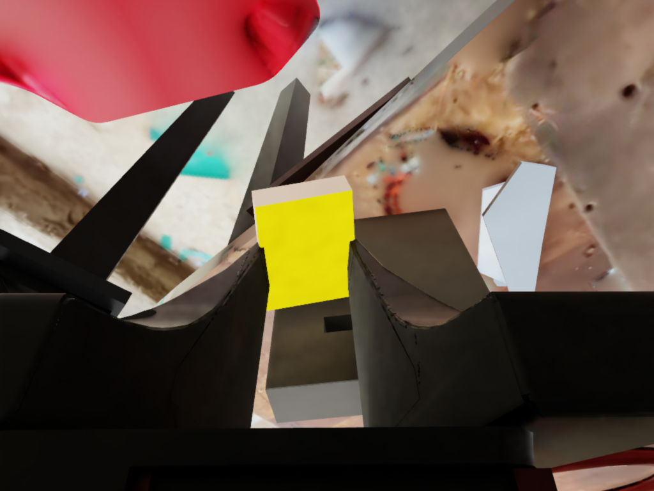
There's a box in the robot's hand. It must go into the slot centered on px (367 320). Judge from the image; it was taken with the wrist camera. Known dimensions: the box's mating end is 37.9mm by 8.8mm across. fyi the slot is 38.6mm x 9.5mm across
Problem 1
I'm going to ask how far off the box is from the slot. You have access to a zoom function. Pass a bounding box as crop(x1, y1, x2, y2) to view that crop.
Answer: crop(160, 110, 480, 430)
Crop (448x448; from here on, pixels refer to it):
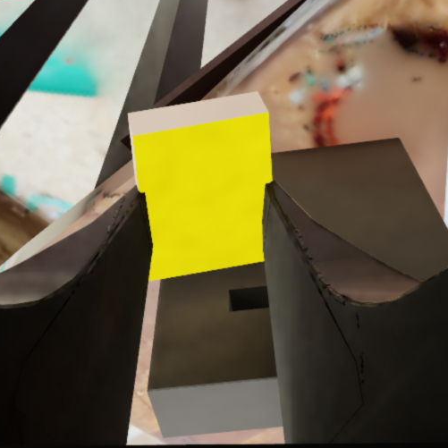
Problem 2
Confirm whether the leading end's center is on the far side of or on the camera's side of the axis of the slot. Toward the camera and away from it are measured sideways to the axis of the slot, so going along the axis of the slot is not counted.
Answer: Camera's side
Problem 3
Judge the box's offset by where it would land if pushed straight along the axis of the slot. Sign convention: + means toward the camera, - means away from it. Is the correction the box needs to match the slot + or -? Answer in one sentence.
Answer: The correction is -.
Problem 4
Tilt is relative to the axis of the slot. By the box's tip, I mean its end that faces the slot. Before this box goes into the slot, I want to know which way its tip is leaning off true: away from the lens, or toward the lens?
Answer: Away from the lens
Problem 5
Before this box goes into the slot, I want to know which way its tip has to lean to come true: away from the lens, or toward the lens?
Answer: Toward the lens
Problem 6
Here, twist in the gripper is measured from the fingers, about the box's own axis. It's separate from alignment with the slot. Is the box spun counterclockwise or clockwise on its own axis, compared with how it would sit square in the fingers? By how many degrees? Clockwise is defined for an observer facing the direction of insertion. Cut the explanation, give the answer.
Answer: Counterclockwise, 14 degrees
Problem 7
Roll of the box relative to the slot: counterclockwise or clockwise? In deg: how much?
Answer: Counterclockwise, 13 degrees
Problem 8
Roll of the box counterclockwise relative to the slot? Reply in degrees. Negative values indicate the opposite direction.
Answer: 13
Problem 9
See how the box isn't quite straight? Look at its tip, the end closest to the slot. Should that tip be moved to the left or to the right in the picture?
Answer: Right
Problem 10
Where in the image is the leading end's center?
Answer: (210, 258)
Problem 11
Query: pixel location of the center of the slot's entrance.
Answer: (289, 294)
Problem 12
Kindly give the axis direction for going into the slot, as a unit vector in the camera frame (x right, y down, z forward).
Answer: [0.13, 0.82, 0.56]
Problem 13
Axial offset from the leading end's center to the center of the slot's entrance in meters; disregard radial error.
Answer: 0.0211 m
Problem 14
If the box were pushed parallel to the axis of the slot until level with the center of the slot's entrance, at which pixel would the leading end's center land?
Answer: (220, 308)
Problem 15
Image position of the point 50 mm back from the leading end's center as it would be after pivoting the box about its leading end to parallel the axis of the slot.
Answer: (179, 104)
